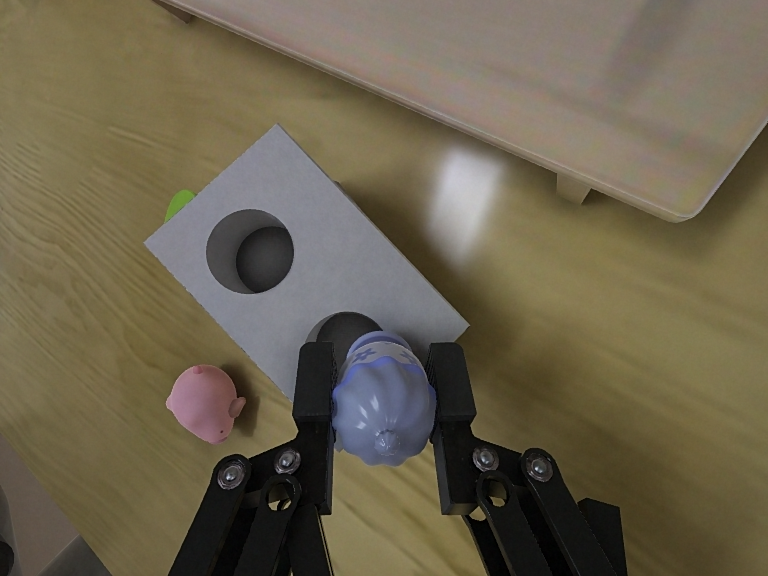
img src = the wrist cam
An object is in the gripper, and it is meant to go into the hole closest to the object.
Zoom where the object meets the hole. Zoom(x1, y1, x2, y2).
zoom(290, 250, 540, 500)
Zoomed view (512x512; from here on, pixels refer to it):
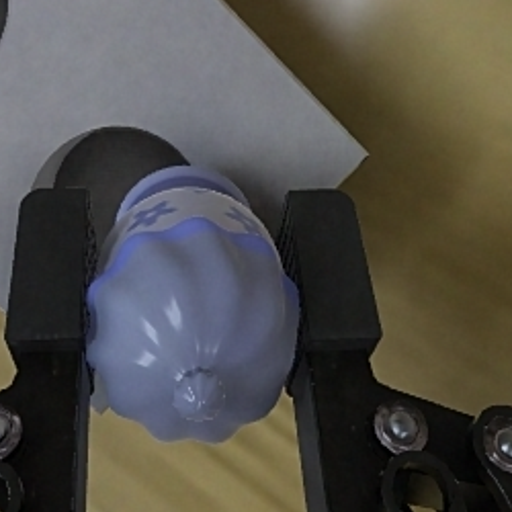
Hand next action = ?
Swing the object's rear end 13° toward the top of the picture, pivoting on its leading end. Shift the object 10.0 mm left and 1.7 mm toward the top of the picture. Then push it straight in.
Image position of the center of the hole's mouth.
[117, 215]
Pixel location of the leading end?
[184, 231]
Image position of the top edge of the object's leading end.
[185, 164]
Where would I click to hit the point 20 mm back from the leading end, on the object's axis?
[190, 295]
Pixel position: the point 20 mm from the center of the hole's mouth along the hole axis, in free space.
[106, 236]
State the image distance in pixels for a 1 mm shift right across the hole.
6.7
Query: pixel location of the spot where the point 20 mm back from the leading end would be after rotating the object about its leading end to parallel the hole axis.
[188, 257]
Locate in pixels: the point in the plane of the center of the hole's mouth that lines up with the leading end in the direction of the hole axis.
[184, 226]
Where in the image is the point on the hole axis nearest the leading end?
[114, 219]
